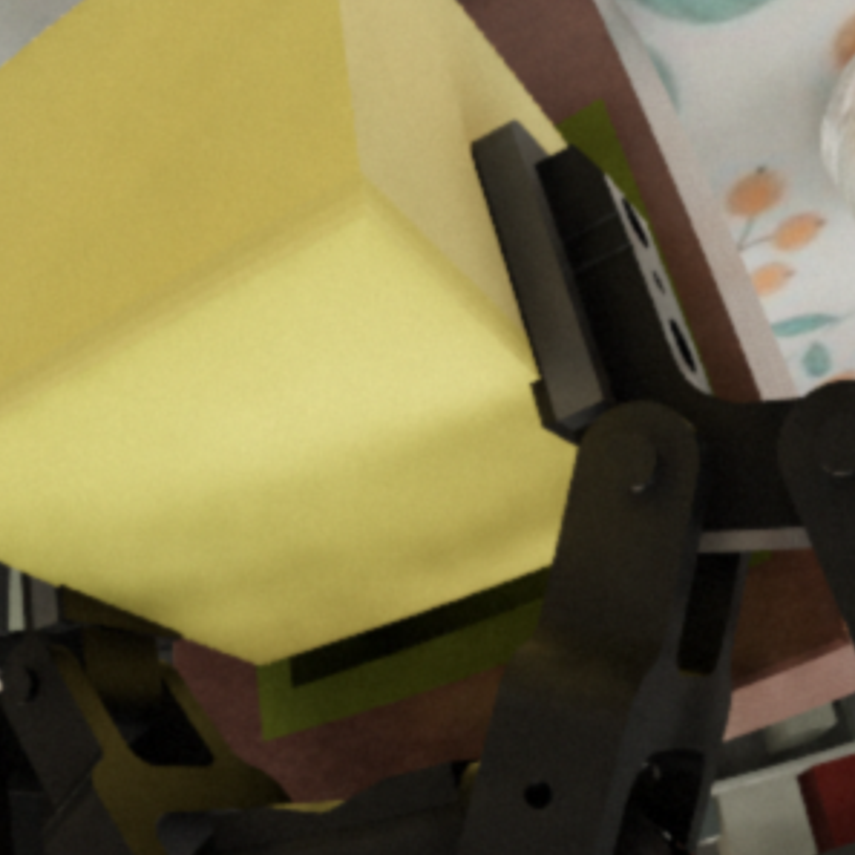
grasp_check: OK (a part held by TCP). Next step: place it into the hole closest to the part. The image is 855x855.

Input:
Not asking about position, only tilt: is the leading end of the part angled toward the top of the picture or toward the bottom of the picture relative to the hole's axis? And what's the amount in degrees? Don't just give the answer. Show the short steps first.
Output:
Leading end at (421, 400)
50 mm back along its center line: (205, 234)
If it were straight, that would be at (190, 259)
The difference has a component of 29.0 px toward the top of the picture
At about 7.97 px/mm, that's 29.0 / 7.97 = 3.6 mm
Its tail end leans asin(3.6 / 50) = 4° that way, so its leading end points toward the bottom of the picture
Answer: down, 4°

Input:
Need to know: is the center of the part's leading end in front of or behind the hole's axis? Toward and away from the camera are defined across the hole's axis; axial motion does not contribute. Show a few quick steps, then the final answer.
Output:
Leading end at (421, 400), hole at (437, 416)
Gap along the axis ≈ 10.7 mm
Pushed straight in, it lands at (459, 423)
Its miss has a component of 21.7 px toward the viewer
Scale that way ≈ 4.57 px/mm
Offset = 21.7 / 4.57 = 4.7 mm
Answer: in front

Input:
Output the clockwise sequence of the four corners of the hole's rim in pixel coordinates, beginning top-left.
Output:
(258, 335), (576, 148), (704, 530), (292, 689)

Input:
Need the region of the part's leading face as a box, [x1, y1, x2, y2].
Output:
[247, 148, 681, 666]

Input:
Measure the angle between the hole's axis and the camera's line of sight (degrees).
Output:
41°

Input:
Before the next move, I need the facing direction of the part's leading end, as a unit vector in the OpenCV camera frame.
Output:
[0.53, 0.51, 0.68]
